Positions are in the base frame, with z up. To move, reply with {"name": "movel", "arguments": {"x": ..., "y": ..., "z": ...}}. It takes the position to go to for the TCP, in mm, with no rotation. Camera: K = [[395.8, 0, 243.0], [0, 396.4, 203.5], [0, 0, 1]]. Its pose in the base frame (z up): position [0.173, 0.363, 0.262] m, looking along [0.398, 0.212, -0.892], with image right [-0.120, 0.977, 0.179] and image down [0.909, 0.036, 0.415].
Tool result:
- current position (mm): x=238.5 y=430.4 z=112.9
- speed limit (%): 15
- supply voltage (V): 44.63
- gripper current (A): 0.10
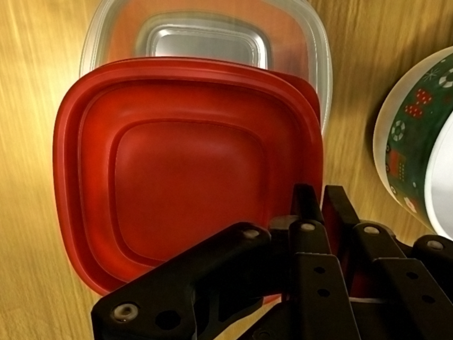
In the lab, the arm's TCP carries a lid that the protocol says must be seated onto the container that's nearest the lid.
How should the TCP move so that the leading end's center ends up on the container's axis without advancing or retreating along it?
{"name": "movel", "arguments": {"x": 207.2, "y": 438.6, "z": 112.9}}
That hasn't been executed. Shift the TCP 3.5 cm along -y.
{"name": "movel", "arguments": {"x": 238.5, "y": 395.4, "z": 112.9}}
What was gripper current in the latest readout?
0.10 A
